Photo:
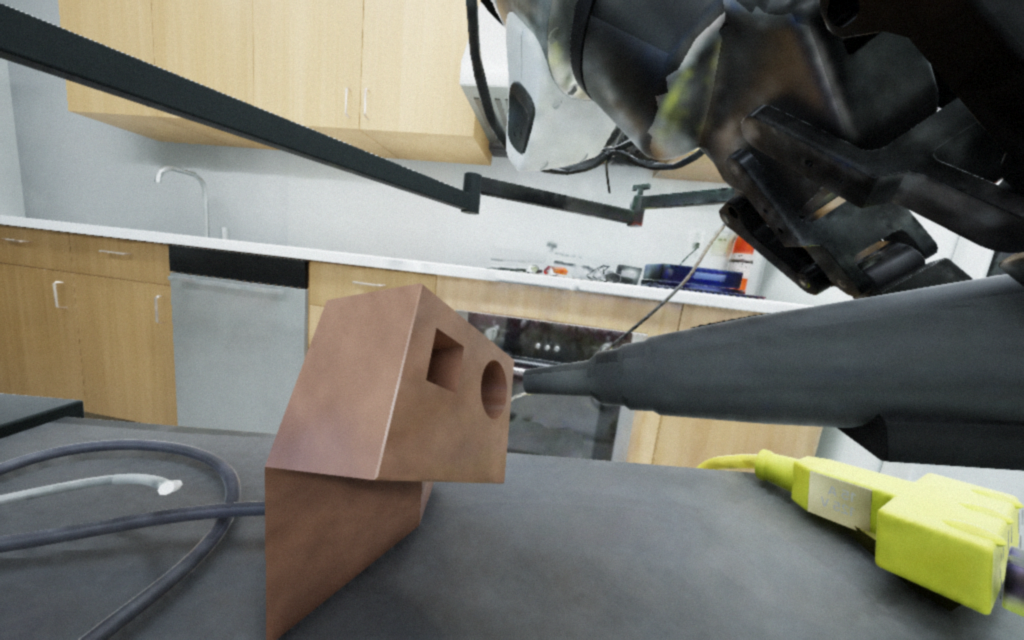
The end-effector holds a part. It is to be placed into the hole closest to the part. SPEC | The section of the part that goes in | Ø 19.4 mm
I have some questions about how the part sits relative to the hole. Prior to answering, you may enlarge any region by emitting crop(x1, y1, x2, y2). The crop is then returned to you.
crop(360, 230, 730, 600)
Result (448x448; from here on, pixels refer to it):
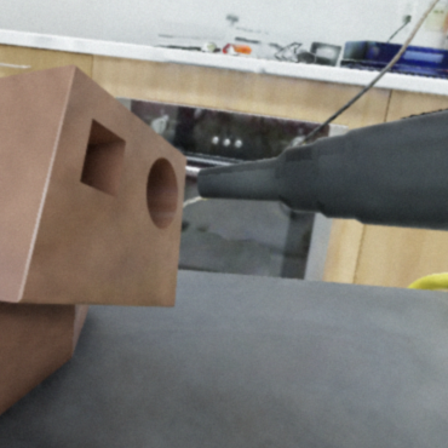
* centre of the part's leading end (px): [202, 183]
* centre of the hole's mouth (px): [163, 192]
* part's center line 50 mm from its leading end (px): [360, 174]
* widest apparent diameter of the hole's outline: 71 px
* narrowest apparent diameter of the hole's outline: 31 px
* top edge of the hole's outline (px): [162, 157]
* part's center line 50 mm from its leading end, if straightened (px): [360, 178]
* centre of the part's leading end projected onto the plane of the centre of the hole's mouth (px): [160, 184]
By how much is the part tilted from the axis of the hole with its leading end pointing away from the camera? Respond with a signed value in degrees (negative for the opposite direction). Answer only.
-1
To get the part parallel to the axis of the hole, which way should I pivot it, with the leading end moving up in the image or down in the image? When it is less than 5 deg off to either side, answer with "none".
none
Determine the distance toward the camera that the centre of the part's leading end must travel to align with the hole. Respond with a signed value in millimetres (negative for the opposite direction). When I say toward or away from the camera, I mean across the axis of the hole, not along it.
-2
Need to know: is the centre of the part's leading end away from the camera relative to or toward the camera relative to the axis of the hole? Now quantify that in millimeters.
toward, 2 mm
